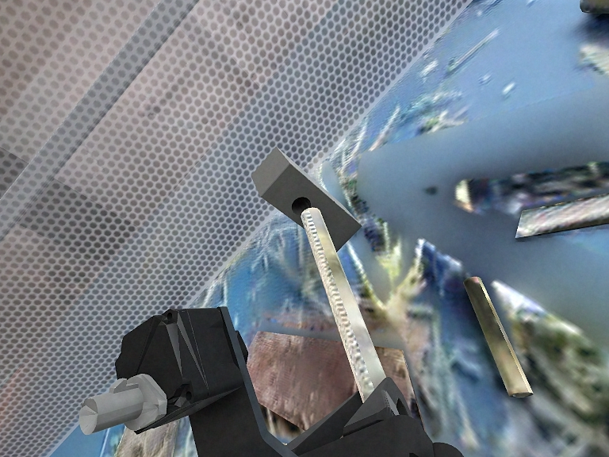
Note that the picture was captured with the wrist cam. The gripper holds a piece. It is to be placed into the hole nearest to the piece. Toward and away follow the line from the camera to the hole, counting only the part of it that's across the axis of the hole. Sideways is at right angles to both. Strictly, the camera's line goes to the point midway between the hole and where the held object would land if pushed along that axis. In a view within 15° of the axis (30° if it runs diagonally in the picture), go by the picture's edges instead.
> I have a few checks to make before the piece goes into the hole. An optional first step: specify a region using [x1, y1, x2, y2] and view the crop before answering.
[260, 150, 380, 270]
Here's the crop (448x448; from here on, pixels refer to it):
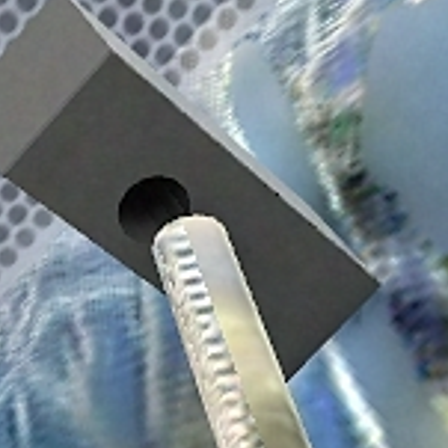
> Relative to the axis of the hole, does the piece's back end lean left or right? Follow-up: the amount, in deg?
left, 11°
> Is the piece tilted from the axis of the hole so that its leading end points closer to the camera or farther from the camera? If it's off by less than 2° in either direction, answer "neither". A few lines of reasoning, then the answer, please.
Leading end at (189, 242)
50 mm back along its center line: (249, 407)
If it were straight, that would be at (266, 352)
The difference has a component of 42.2 px farther from the camera
At about 3.72 px/mm, that's 42.2 / 3.72 = 11.3 mm
Its back end leans asin(11.3 / 50) = 13° that way, so its leading end points closer to the camera
Answer: closer
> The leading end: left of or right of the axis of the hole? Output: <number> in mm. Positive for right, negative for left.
2.7
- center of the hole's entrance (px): (154, 210)
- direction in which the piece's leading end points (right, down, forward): [-0.24, -0.72, 0.65]
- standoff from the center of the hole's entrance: 23.5 mm
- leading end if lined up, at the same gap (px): (182, 252)
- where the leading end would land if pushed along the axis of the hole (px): (160, 200)
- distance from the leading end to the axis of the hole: 3.0 mm
